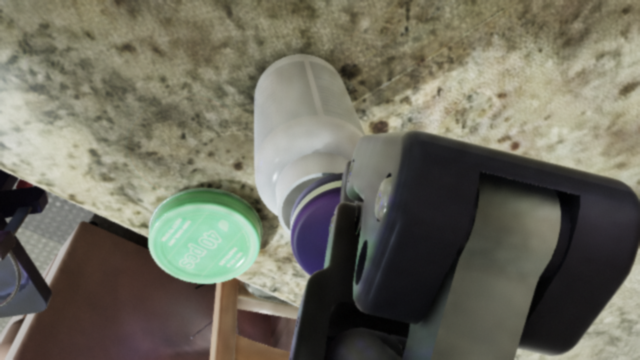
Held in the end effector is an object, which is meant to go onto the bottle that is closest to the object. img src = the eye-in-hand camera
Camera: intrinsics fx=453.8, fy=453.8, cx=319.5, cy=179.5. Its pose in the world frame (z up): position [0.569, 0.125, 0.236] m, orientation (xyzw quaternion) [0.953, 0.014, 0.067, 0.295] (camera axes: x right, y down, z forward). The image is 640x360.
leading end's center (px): (344, 220)
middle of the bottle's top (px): (322, 210)
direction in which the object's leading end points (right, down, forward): [-0.06, -0.45, 0.89]
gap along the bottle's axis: 5.2 mm
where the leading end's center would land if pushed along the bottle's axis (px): (342, 211)
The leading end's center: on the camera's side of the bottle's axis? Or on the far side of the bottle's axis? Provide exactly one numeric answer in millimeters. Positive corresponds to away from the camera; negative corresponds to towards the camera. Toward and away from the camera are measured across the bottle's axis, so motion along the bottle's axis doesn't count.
+2.8
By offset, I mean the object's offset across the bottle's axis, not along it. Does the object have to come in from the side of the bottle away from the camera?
Yes
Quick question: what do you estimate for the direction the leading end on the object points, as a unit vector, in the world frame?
[0.07, -0.13, -0.99]
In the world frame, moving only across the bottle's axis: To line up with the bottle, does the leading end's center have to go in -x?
yes
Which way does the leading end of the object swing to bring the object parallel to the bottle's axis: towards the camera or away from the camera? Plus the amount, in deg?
towards, 8.3°
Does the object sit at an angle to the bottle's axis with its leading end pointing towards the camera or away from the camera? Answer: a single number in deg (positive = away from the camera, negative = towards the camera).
+8.3
